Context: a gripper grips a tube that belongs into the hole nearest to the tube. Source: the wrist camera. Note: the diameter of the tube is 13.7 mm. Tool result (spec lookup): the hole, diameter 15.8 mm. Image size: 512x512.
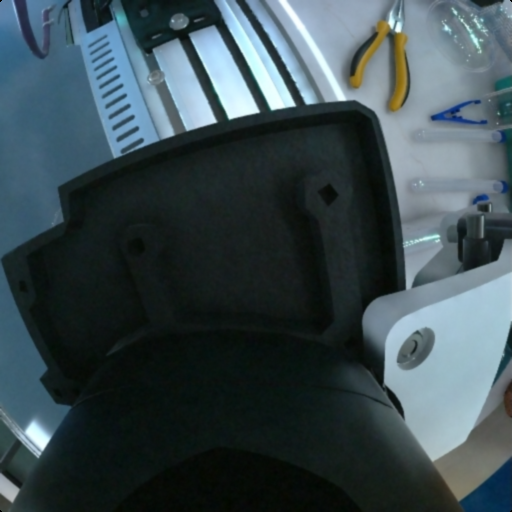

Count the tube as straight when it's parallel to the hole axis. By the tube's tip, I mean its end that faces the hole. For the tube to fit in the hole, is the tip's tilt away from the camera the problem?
No

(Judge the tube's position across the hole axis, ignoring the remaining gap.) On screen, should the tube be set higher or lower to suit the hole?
lower

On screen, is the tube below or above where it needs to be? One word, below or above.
above

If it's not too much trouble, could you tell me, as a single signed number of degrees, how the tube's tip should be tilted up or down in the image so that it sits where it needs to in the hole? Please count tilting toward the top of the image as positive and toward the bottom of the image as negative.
+4°

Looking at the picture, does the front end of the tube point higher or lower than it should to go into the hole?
lower
